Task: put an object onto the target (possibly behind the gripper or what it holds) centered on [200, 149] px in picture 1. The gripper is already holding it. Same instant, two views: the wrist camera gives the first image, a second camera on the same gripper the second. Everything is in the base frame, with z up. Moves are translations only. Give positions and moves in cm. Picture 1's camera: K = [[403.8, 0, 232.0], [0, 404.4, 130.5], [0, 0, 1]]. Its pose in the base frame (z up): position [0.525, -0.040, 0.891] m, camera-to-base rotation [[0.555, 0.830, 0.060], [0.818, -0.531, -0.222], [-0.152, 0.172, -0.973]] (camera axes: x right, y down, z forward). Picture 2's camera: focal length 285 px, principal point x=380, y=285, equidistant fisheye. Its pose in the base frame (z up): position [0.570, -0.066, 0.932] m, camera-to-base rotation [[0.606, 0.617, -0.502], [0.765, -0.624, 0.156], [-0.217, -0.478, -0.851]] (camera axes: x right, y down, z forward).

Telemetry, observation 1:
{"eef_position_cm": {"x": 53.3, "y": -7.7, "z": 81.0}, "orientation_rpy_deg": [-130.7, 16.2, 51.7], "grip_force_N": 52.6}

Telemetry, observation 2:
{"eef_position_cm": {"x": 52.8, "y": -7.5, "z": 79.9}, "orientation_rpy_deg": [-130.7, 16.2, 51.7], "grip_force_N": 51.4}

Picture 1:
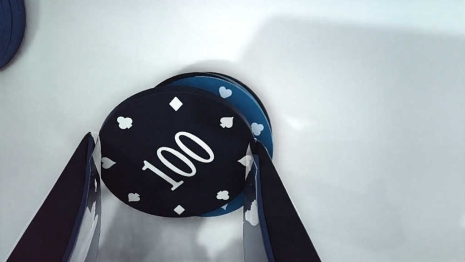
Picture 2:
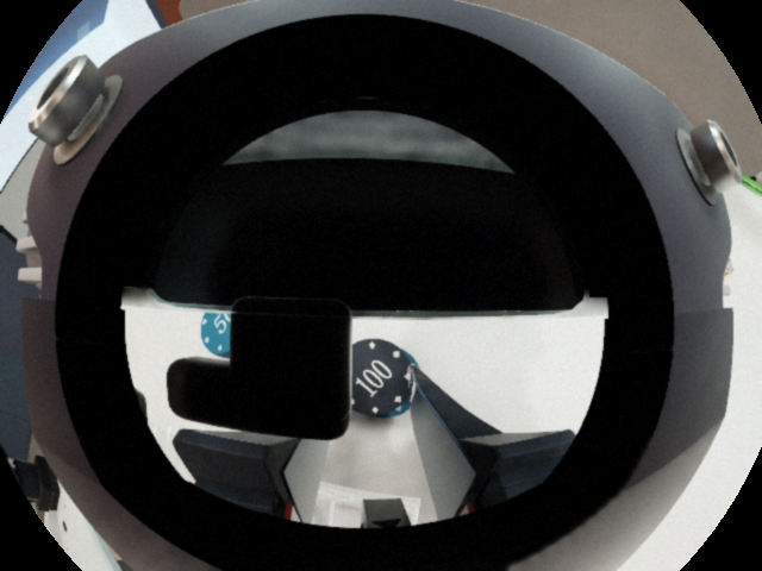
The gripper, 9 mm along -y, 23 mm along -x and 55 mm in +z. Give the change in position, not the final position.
{"x": -2.3, "y": -0.9, "z": 5.5}

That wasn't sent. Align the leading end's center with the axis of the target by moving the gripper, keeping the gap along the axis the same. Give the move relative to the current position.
{"x": 0.3, "y": 0.3, "z": 0.0}
